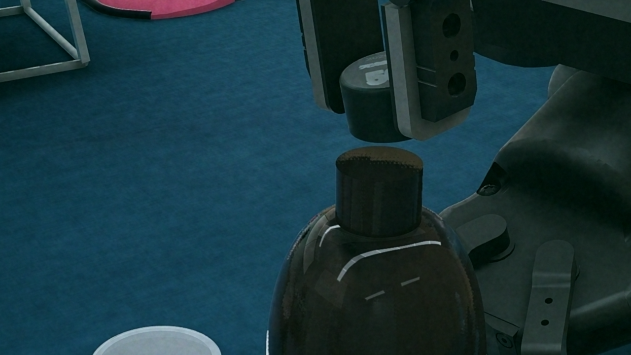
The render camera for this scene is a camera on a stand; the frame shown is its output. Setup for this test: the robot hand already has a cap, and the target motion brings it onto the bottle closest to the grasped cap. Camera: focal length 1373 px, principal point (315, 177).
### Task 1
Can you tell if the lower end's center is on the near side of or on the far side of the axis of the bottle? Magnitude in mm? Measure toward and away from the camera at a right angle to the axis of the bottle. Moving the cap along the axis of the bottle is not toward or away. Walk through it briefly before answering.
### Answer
Lower end at (398, 120), bottle at (379, 163)
Gap along the axis ≈ 9.1 mm
Pushed straight on, it lands at (397, 150)
Its miss has a component of 13.0 px to the far side
Scale that way ≈ 1.49 px/mm
Offset = 13.0 / 1.49 = 8.7 mm
Answer: 8.7 mm to the far side

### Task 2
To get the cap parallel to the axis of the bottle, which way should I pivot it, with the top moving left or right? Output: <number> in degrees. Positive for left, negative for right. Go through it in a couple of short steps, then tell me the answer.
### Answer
Lower end at (398, 120)
10 mm back along its center line: (392, 87)
If it were straight, that would be at (399, 86)
The difference has a component of 6.4 px left
At about 3.66 px/mm, that's 6.4 / 3.66 = 1.7 mm
Its top leans asin(1.7 / 10) = 10° that way, so its lower end points right
Answer: -10

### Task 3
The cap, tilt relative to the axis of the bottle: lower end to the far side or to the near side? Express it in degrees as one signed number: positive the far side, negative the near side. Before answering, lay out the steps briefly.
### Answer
If it were straight, the cap would be seen about 67° from end-on
It's seen about 65° from end-on
Its top leans 67 - 65 = 2° to the near side, so its lower end points to the far side
Answer: 2
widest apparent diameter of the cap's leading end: 101 px
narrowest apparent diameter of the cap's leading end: 42 px
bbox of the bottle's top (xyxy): [335, 145, 423, 181]
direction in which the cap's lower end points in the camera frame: [0.19, 0.88, 0.44]
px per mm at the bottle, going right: 3.7
